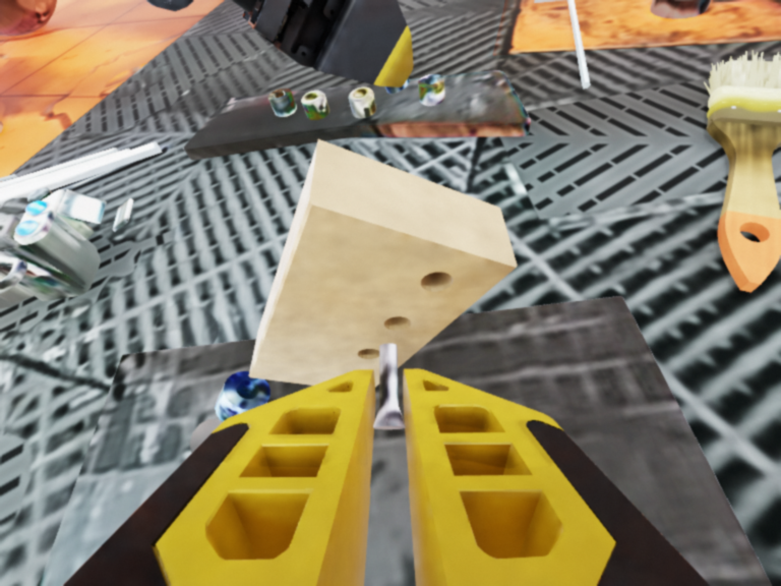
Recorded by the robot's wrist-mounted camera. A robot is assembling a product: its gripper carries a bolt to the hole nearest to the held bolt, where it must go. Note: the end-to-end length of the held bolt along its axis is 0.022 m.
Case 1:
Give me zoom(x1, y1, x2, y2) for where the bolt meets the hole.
zoom(300, 270, 480, 450)
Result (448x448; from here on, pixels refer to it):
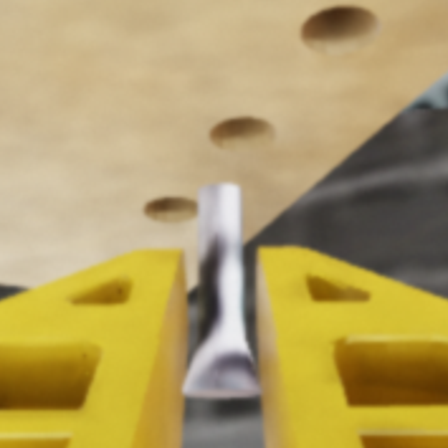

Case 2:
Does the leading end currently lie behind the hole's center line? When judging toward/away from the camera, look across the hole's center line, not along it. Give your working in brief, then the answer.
Leading end at (219, 190), hole at (243, 134)
Gap along the axis ≈ 4.4 mm
Pushed straight in, it lands at (218, 157)
Its miss has a component of 21.3 px away from the viewer
Scale that way ≈ 4.19 px/mm
Offset = 21.3 / 4.19 = 5.1 mm
=> Yes

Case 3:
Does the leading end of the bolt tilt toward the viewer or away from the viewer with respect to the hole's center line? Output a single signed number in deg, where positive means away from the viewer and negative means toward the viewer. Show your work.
Leading end at (219, 190)
20 mm back along its center line: (221, 373)
If it were straight, that would be at (224, 368)
The difference has a component of 7.4 px away from the viewer
At about 2.66 px/mm, that's 7.4 / 2.66 = 2.8 mm
Its rear end leans asin(2.8 / 20) = 8° that way, so its leading end points toward the viewer
=> -8
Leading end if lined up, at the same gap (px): (244, 169)
